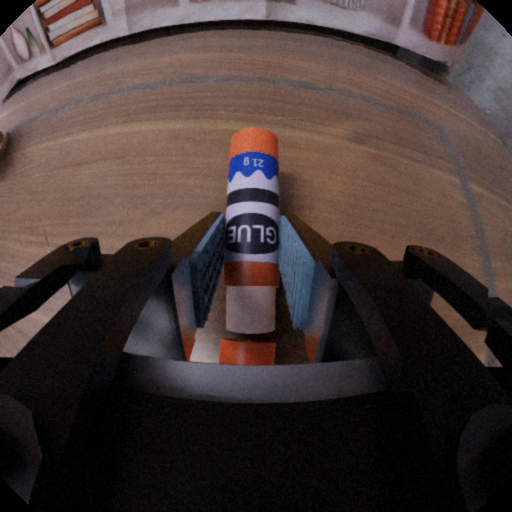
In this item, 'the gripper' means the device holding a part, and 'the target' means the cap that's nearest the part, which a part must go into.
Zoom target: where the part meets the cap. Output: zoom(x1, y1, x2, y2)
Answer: zoom(120, 190, 350, 420)
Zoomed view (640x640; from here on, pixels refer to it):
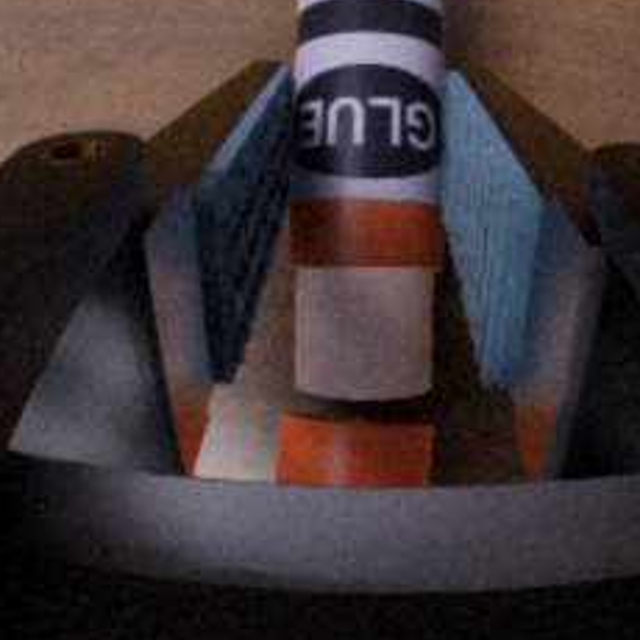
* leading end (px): [362, 386]
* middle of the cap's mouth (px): [357, 420]
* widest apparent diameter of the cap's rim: 136 px
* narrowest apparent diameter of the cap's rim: 5 px
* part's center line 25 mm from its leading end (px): [365, 239]
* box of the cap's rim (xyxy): [289, 413, 424, 427]
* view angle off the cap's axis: 87.8°
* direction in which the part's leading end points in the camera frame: [-0.02, 0.99, -0.13]
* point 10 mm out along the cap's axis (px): [362, 363]
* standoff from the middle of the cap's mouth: 6.0 mm
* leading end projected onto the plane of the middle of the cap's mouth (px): [359, 421]
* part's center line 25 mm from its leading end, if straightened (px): [375, 244]
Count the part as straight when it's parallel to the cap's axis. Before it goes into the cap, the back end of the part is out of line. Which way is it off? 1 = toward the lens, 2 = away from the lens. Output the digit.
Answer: 1
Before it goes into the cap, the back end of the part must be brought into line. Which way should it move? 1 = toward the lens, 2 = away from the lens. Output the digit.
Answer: 2
